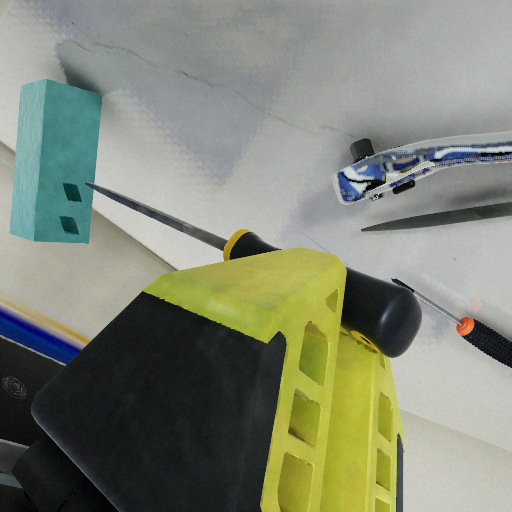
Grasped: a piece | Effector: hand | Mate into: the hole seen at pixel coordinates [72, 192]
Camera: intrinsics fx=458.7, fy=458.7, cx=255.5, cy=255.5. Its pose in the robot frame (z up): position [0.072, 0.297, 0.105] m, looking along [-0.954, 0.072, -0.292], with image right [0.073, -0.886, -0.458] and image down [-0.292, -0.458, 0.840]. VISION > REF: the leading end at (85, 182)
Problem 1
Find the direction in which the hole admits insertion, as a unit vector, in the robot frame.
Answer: [-0.66, 0.75, 0.00]
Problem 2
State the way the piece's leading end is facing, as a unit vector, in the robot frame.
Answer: [-0.61, 0.78, -0.14]
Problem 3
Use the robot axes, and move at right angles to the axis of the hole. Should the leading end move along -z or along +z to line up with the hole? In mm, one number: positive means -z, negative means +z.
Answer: -2.2
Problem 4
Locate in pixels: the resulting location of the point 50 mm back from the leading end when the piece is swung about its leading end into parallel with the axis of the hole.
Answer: (143, 188)
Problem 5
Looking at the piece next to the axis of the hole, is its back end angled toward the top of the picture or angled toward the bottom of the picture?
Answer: Down
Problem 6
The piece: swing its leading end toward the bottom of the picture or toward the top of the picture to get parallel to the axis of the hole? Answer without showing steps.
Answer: Down
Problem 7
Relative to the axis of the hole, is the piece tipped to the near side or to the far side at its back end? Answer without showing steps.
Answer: Near side
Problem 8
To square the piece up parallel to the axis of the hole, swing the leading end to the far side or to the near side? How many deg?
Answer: Near side, 2°
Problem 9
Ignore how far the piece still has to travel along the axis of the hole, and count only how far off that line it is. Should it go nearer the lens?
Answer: No
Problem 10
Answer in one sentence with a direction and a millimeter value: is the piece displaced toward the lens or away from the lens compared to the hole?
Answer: It is displaced 4.8 mm toward the lens.
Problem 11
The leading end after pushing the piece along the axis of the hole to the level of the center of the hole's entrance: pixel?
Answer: (63, 180)
